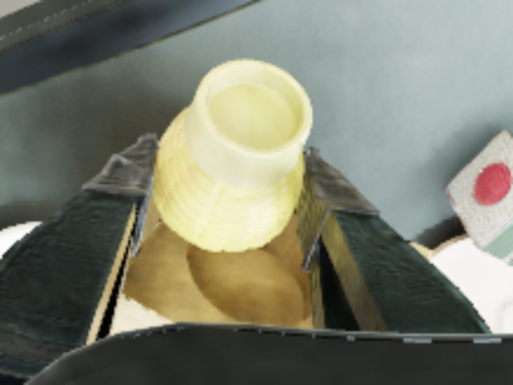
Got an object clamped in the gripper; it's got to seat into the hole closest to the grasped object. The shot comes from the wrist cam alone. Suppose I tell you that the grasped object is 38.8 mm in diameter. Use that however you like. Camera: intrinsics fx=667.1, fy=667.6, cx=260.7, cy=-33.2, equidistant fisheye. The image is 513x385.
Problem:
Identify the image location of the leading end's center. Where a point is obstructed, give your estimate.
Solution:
(221, 187)

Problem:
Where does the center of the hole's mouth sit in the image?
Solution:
(261, 260)

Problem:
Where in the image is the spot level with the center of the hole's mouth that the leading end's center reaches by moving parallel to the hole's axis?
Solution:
(212, 210)

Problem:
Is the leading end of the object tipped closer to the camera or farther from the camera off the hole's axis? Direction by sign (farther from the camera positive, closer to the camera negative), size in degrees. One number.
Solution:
9

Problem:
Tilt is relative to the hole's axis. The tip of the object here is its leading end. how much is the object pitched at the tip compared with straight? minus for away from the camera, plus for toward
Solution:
-9°

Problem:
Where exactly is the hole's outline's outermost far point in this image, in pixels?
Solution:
(284, 208)

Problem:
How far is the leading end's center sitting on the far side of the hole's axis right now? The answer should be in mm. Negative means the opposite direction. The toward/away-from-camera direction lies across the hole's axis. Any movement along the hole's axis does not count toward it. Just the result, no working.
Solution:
8

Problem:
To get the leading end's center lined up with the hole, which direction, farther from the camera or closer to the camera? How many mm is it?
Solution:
8 mm closer

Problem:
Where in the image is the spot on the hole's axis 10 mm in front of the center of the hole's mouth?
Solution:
(272, 241)

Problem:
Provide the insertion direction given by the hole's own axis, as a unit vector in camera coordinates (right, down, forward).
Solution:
[-0.28, 0.80, 0.54]

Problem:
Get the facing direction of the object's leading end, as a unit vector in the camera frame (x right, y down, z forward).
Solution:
[-0.23, 0.72, 0.66]
